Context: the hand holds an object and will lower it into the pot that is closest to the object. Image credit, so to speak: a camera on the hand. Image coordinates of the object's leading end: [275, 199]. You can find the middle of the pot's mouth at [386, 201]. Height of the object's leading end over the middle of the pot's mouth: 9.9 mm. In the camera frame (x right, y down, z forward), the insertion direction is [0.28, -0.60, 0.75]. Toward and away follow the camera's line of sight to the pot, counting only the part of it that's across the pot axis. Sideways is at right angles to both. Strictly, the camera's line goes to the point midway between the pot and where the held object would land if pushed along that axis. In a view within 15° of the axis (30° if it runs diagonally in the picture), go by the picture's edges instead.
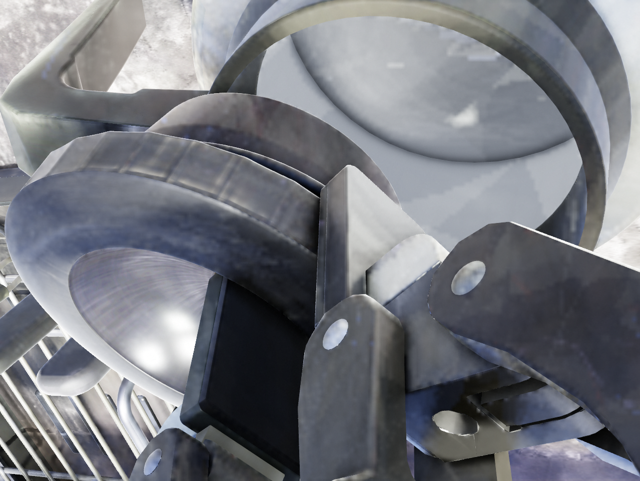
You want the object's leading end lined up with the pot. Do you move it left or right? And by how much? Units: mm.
Right, 24.1 mm
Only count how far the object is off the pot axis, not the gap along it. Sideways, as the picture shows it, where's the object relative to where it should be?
Too far left
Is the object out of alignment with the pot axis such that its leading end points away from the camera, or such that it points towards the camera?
Towards
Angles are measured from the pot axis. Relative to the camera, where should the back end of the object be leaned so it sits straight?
Toward the camera
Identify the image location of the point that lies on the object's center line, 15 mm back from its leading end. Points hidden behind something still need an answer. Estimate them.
[250, 246]
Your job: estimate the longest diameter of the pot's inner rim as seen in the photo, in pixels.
384 px
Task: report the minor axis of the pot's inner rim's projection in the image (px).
313 px
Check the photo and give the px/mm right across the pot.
4.1
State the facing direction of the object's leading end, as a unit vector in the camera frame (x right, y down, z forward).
[0.34, -0.74, 0.58]
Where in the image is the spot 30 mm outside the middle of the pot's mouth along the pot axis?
[356, 279]
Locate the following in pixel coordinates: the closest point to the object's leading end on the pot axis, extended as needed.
[377, 224]
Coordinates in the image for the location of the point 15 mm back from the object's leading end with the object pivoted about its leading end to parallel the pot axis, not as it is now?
[254, 237]
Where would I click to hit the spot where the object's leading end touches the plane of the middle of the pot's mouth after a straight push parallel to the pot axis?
[288, 177]
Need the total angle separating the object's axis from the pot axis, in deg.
13 degrees
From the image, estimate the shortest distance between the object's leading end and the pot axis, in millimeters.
25.0 mm
